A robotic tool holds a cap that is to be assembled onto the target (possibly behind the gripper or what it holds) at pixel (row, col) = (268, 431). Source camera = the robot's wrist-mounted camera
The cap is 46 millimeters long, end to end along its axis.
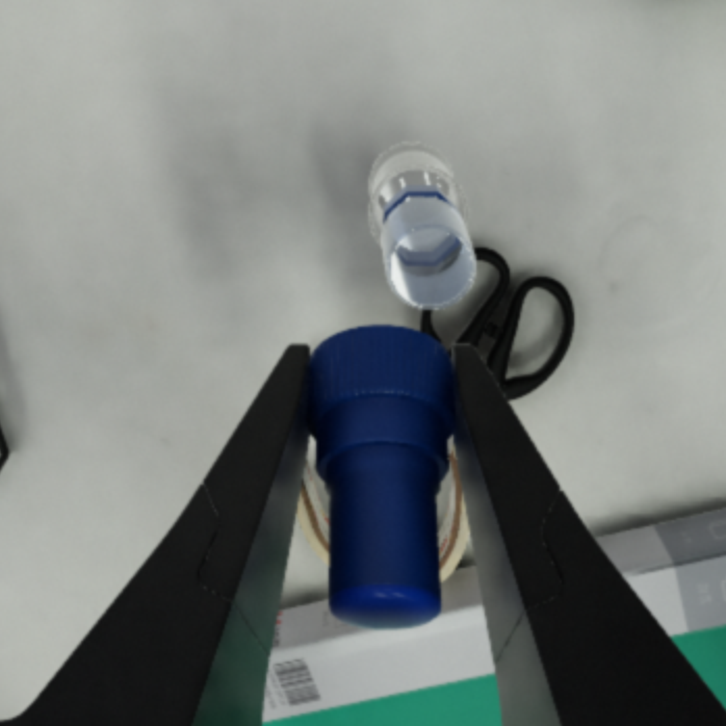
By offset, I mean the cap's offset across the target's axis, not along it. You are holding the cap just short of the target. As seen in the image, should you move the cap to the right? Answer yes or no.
Yes

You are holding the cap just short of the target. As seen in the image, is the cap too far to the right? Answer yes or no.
No

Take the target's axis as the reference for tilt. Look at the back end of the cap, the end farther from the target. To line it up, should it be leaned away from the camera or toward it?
Toward it

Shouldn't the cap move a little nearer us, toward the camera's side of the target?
Yes

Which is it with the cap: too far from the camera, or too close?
Too far from the camera, 11 mm.
